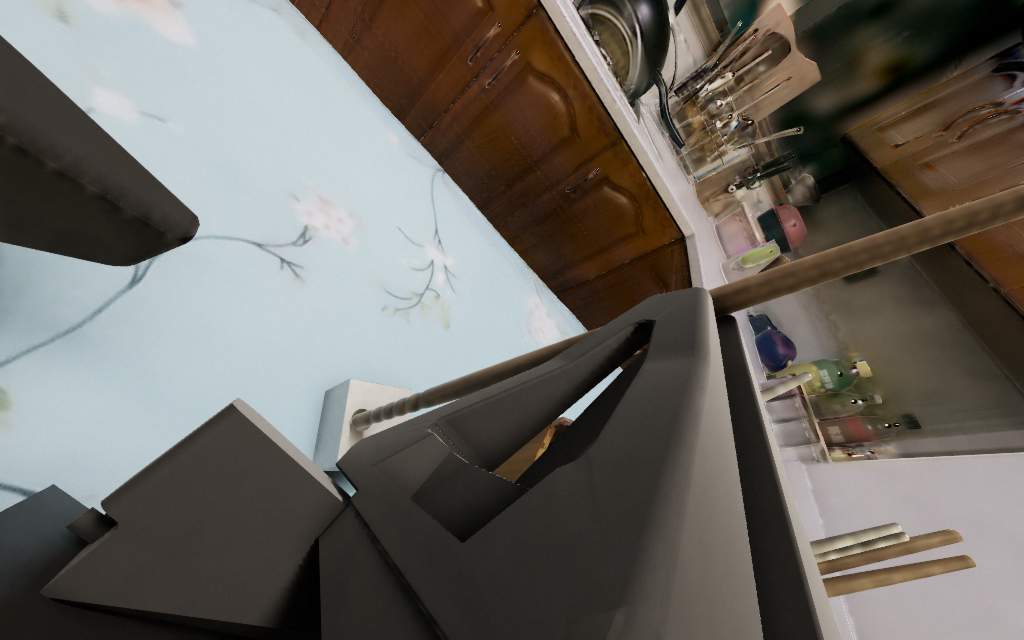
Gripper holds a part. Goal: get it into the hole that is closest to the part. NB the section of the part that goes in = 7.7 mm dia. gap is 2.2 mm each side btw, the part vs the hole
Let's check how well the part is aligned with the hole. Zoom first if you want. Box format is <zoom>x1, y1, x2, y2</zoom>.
<zoom>320, 360, 420, 460</zoom>
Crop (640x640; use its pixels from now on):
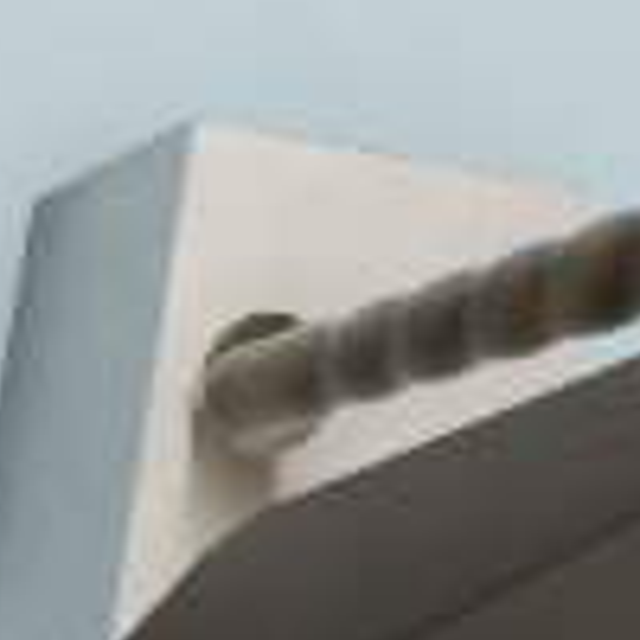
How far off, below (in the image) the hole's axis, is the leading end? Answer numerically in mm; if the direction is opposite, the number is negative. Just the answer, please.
0
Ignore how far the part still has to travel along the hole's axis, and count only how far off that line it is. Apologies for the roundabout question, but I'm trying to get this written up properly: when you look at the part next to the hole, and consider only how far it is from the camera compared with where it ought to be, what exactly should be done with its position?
Move it farther from the camera
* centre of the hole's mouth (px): (269, 383)
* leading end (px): (243, 395)
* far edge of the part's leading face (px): (286, 380)
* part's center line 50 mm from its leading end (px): (555, 291)
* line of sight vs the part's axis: 24.9°
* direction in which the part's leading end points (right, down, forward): [-0.71, 0.33, 0.62]
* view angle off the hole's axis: 26.0°
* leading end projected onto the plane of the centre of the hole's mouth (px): (230, 399)
